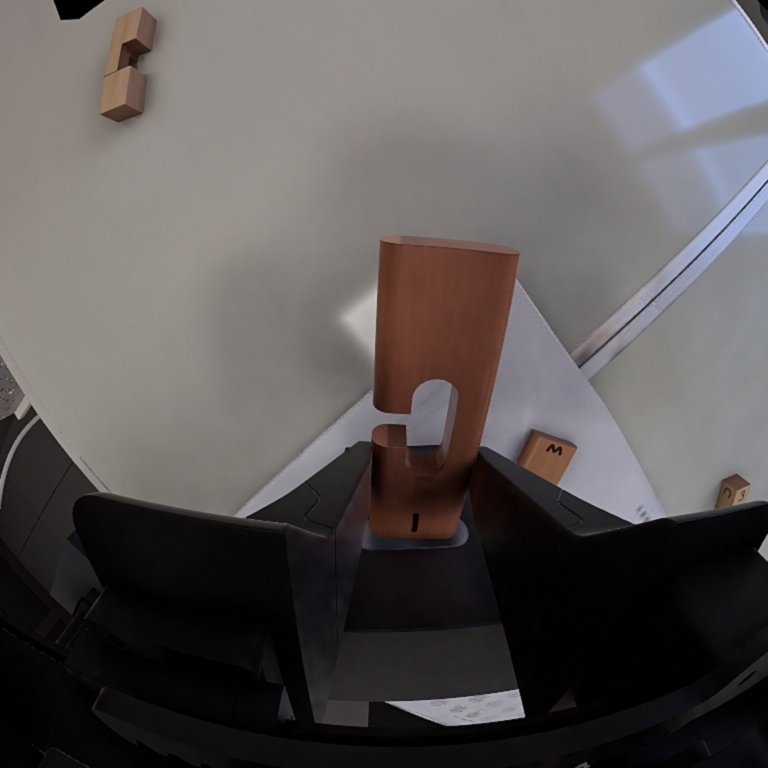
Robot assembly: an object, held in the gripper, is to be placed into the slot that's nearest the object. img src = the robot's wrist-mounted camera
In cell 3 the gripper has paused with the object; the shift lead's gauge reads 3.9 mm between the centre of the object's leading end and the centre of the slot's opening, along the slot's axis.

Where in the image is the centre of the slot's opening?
[412, 532]
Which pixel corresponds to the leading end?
[412, 526]
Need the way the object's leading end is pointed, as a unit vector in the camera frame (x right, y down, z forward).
[-0.05, 0.85, 0.53]
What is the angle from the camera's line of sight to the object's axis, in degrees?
37
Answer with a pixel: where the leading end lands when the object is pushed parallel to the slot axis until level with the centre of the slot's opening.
[412, 535]
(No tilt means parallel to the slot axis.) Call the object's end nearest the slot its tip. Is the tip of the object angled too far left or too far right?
Too far left
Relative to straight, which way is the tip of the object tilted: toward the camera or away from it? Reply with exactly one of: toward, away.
away
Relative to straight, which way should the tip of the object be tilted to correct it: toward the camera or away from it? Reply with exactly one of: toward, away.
toward
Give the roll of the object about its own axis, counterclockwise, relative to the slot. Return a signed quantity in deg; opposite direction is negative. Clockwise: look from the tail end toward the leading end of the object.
-1
